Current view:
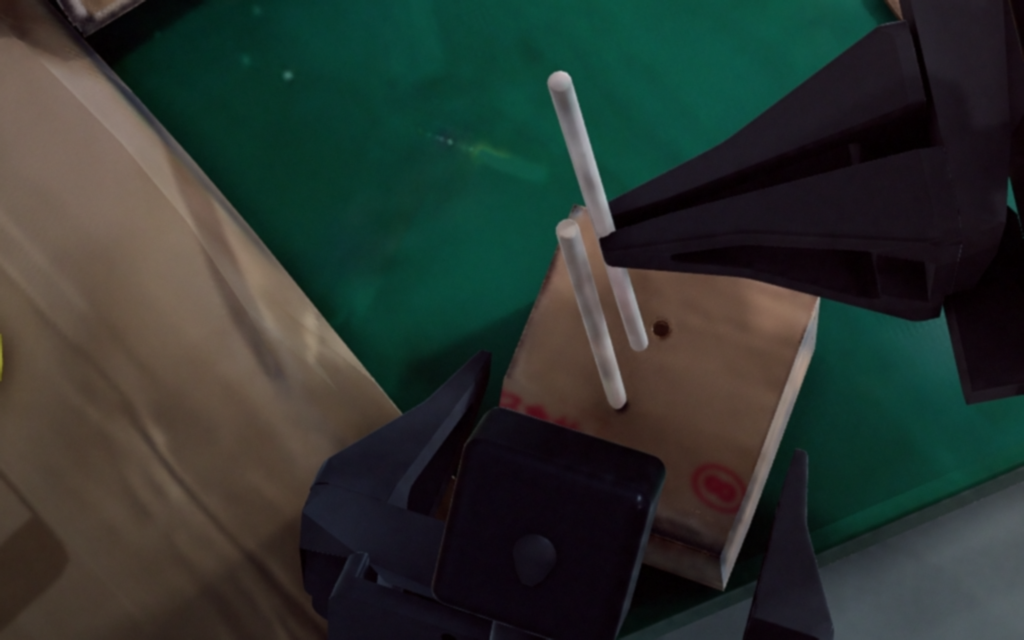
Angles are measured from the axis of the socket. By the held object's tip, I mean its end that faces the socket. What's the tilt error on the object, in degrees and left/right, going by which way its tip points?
4° right
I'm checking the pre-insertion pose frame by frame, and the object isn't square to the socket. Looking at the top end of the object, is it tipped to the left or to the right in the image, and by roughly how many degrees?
To the left, about 4°
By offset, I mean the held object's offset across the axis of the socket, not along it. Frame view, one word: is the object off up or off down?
down
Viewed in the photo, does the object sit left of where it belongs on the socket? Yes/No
Yes
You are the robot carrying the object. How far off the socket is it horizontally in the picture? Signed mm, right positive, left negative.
-5.8 mm
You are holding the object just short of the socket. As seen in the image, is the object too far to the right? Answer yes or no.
No
